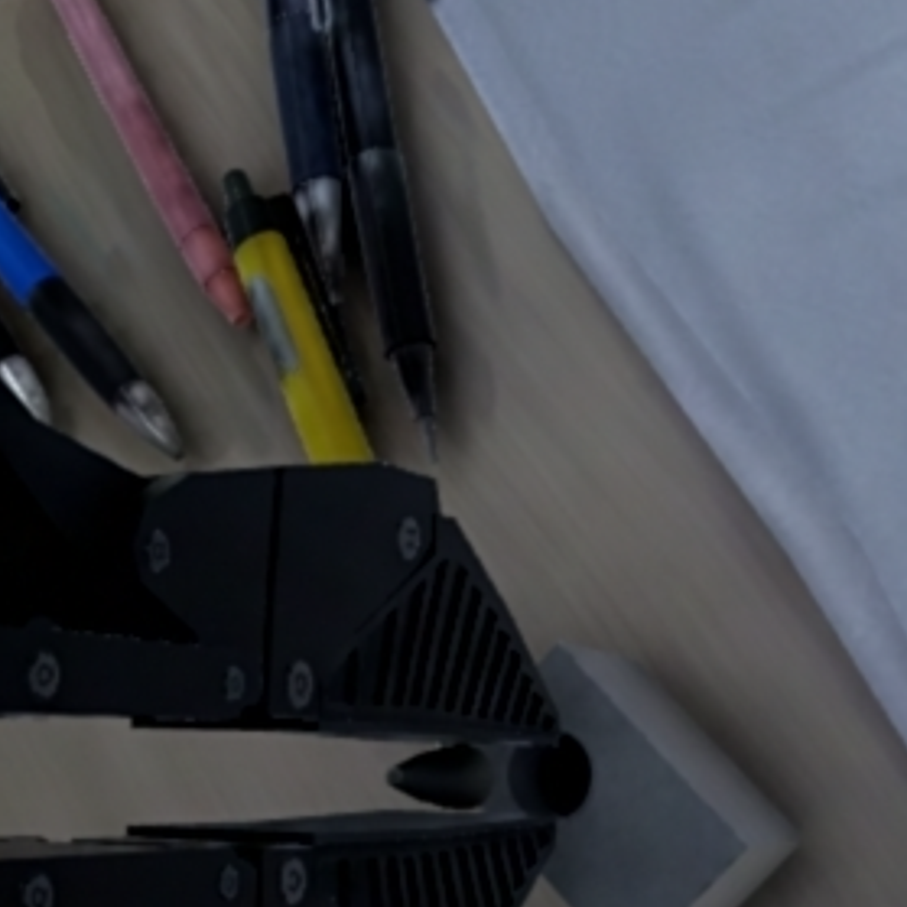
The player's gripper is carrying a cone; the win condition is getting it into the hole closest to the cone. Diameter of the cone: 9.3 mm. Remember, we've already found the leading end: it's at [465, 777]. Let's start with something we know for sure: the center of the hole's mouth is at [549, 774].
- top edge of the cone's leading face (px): [466, 745]
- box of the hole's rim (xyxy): [507, 728, 591, 821]
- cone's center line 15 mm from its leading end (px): [412, 777]
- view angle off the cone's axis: 29 degrees
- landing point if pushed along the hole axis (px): [510, 778]
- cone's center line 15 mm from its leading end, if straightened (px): [416, 777]

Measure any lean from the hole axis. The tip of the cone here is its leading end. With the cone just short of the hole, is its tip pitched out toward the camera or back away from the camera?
Out toward the camera

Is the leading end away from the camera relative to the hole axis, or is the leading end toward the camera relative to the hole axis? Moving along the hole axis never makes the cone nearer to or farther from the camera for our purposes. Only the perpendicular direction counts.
away

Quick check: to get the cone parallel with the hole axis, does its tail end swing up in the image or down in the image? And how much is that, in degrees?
0 degrees
